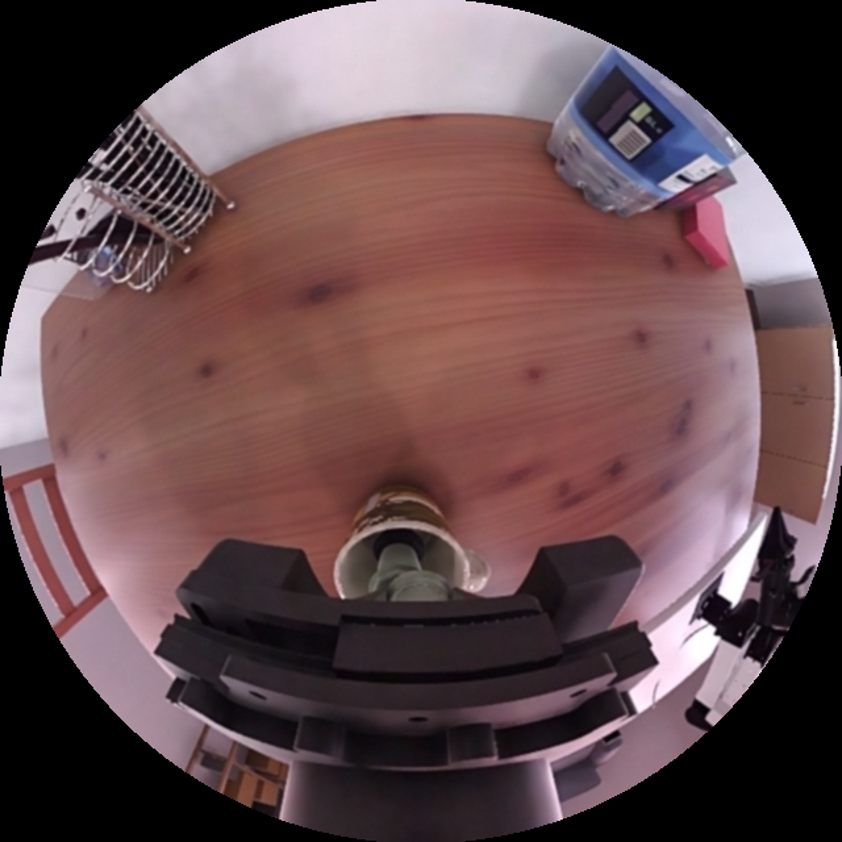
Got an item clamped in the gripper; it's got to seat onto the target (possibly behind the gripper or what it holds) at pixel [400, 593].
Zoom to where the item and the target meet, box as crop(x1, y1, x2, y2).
crop(350, 520, 490, 660)
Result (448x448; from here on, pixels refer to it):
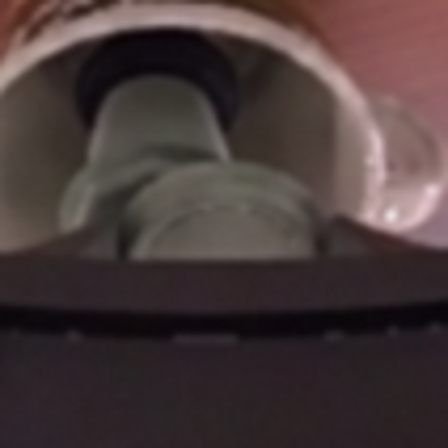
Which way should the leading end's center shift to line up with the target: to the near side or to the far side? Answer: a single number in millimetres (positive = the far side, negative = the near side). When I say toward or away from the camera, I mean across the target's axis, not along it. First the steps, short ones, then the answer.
Leading end at (224, 251), target at (161, 236)
Gap along the axis ≈ 7.9 mm
Pushed straight on, it lands at (220, 223)
Its miss has a component of 8.7 px to the near side
Scale that way ≈ 4.15 px/mm
Offset = 8.7 / 4.15 = 2.1 mm
Answer: 2.1
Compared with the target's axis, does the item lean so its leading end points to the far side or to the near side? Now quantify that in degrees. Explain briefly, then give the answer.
If it were straight, the item would be seen about 42° from end-on
It's seen about 32° from end-on
Its back end leans 42 - 32 = 10° to the near side, so its leading end points to the far side
Answer: Far side, 10°
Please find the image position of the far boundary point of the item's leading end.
(229, 332)
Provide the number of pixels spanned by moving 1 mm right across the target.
5.8
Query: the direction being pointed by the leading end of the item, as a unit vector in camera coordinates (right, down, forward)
[-0.02, 0.05, 1.00]
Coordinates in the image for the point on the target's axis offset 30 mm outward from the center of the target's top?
(167, 356)
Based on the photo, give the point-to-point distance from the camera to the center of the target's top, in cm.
17.2 cm
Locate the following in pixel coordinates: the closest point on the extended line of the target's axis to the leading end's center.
(163, 264)
